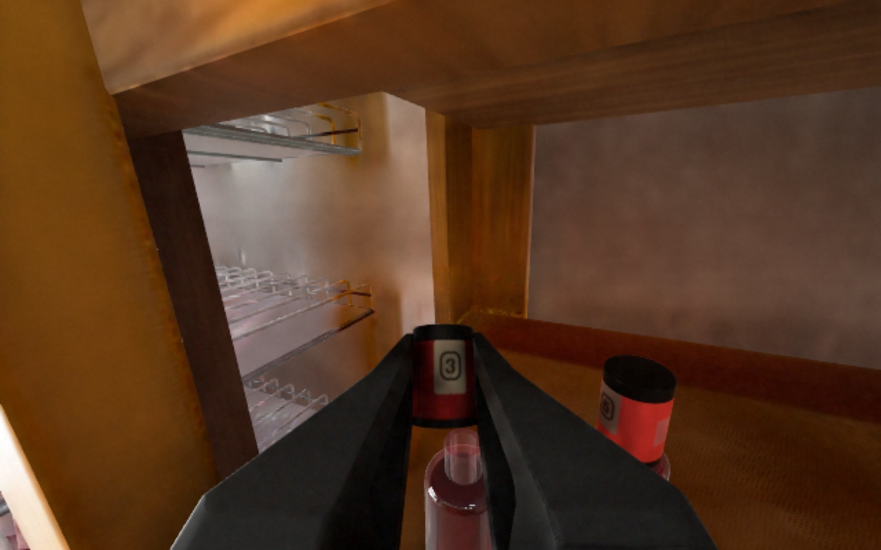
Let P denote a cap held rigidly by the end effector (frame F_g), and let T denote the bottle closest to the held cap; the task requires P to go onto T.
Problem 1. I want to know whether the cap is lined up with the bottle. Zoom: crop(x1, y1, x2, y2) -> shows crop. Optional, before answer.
crop(350, 300, 560, 510)
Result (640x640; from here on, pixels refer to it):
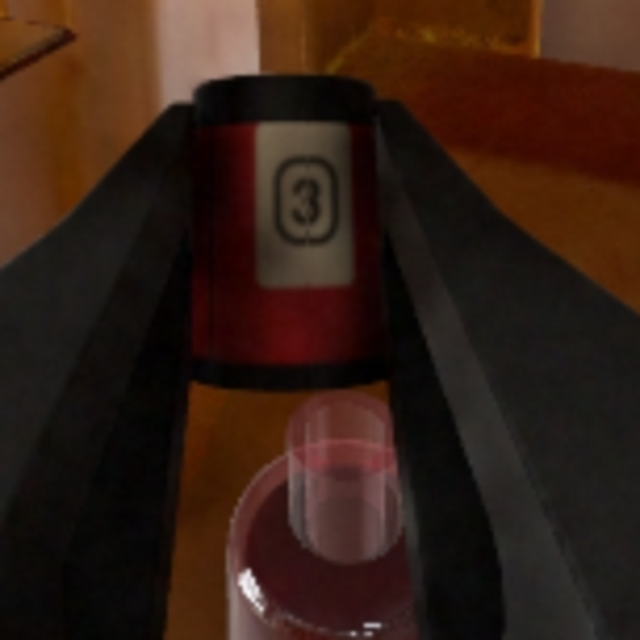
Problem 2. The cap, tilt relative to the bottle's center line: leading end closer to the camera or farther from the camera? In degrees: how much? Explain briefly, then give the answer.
If it were straight, the cap would be seen about 49° from end-on
It's seen about 82° from end-on
Its top leans 82 - 49 = 33° farther from the camera, so its leading end points closer to the camera
So: 33° closer
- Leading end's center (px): (288,375)
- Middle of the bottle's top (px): (345,432)
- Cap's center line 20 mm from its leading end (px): (285,187)
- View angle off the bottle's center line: 47°
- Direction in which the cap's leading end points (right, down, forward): [0.01, 0.96, -0.29]
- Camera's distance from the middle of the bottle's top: 12.4 cm
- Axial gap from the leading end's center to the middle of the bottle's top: 8.1 mm
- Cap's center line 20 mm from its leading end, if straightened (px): (283,215)
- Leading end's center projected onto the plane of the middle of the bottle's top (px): (290,435)
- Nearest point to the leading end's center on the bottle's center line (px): (344,372)
